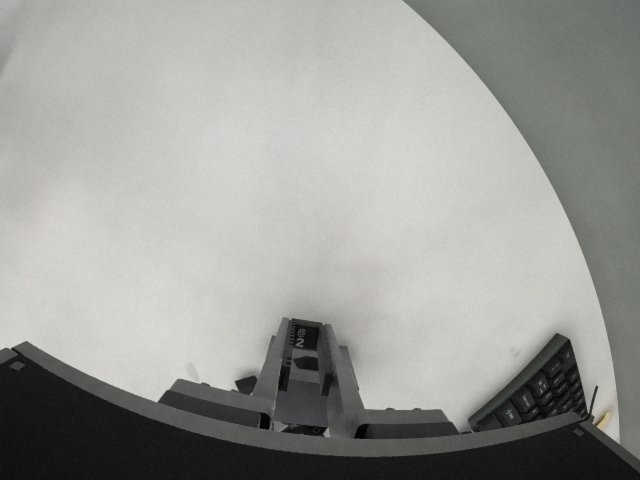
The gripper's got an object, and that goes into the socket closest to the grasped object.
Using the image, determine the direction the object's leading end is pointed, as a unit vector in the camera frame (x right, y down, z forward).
[-0.17, 0.99, 0.02]
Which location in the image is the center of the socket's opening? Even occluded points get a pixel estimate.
(311, 363)
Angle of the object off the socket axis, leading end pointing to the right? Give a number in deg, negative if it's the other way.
+1
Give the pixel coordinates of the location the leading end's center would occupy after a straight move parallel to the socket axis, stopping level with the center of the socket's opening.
(299, 367)
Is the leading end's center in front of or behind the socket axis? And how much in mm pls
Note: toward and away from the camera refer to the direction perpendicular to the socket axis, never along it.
in front, 7.6 mm
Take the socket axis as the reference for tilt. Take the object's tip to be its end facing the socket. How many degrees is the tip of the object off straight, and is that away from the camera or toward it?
5°, toward the camera
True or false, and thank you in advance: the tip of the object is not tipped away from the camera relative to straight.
True
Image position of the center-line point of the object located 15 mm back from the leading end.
(306, 326)
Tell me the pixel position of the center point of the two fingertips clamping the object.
(305, 331)
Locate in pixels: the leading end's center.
(302, 350)
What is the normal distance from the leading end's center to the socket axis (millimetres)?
10.3 mm
